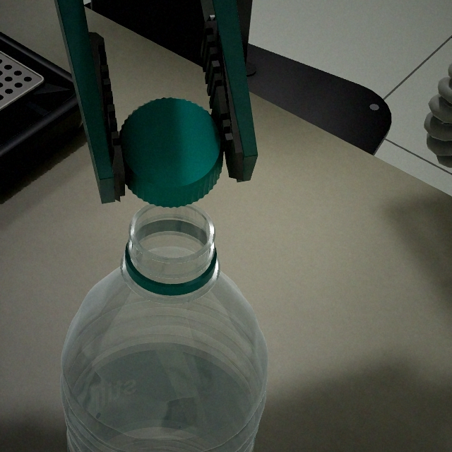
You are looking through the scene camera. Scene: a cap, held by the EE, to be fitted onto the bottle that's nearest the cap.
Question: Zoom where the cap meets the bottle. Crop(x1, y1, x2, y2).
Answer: crop(90, 90, 300, 300)
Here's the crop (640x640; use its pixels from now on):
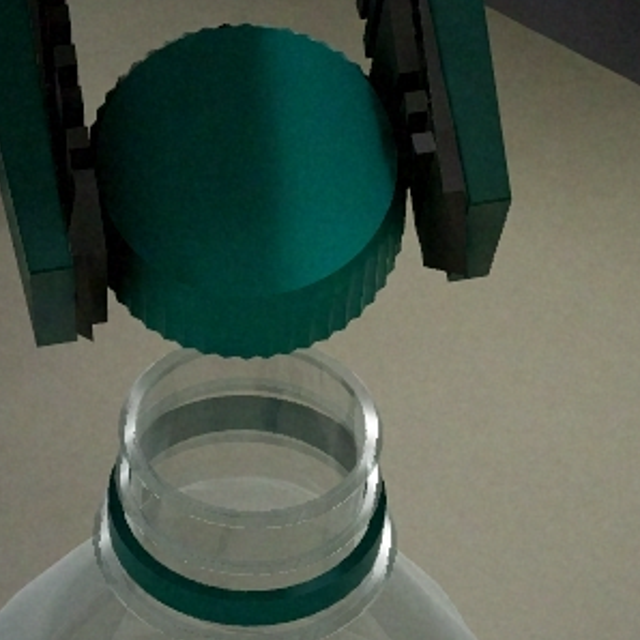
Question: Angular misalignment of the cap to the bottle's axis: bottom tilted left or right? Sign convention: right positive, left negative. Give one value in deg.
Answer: 1
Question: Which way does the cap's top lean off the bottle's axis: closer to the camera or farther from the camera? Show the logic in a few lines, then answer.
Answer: If it were straight, the cap would be seen about 47° from end-on
It's seen about 26° from end-on
Its top leans 47 - 26 = 21° closer to the camera, so its bottom points farther from the camera
So: Closer
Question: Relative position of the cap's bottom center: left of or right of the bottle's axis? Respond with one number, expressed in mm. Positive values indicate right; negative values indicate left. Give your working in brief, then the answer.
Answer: Bottom at [245, 212], bottle at [251, 422]
Gap along the axis ≈ 27.9 mm
Pushed straight on, it lands at [235, 405]
Its miss has a component of 17.0 px left
Scale that way ≈ 9.5 px/mm
Offset = 17.0 / 9.5 = 1.8 mm
So: -1.8
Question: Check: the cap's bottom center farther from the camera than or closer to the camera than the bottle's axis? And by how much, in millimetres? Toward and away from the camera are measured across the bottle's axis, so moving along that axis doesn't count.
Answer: 2.4 mm farther
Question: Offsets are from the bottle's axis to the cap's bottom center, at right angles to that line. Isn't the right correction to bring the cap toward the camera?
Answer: Yes
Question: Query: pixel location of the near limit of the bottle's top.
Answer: [246, 523]
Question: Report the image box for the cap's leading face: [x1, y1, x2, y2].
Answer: [85, 72, 404, 358]
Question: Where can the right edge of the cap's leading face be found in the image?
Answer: [405, 221]
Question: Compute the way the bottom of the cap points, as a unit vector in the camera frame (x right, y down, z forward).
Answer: [-0.06, 0.38, 0.92]
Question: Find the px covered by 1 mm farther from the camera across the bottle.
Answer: 6.9
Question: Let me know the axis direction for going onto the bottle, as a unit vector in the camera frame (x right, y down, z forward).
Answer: [-0.07, 0.69, 0.72]
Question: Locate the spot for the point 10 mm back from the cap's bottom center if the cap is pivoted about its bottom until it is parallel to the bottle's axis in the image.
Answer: [249, 138]
